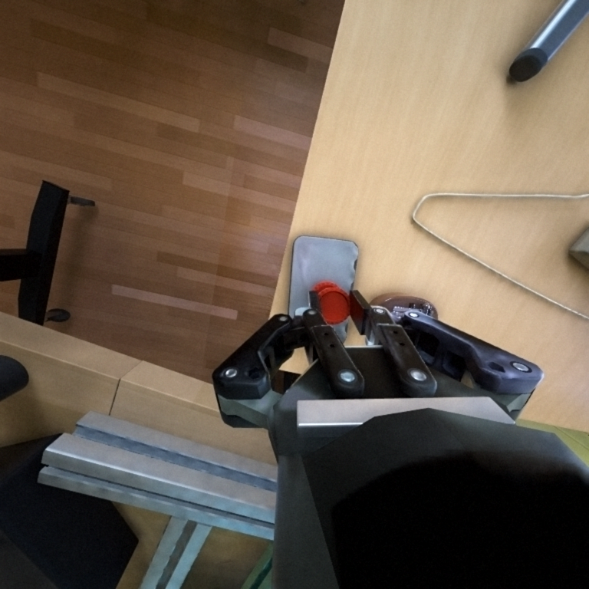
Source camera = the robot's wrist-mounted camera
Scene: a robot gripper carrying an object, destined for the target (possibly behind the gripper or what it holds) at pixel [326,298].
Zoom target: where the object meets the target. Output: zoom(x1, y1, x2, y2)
zoom(280, 250, 380, 350)
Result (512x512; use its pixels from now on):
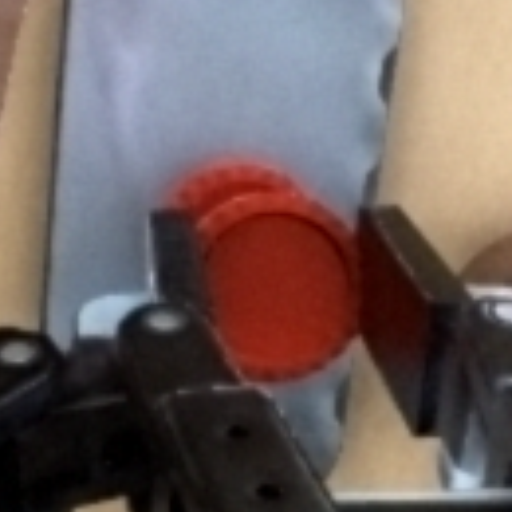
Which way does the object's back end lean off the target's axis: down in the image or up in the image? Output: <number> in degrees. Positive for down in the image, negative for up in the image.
-8
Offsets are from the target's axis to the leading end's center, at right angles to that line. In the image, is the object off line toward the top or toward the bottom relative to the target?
Toward the bottom
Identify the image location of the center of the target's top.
(240, 249)
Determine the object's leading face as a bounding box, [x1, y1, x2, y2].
[174, 191, 360, 375]
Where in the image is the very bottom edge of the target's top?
(237, 330)
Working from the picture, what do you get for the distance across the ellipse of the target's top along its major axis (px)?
171 px
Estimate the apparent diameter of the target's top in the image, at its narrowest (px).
159 px
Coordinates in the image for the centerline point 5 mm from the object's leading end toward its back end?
(272, 288)
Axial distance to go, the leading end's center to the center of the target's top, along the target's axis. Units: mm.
18.2 mm
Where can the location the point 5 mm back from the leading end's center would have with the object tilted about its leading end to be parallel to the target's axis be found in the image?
(274, 292)
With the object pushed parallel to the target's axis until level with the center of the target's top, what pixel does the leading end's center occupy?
(246, 256)
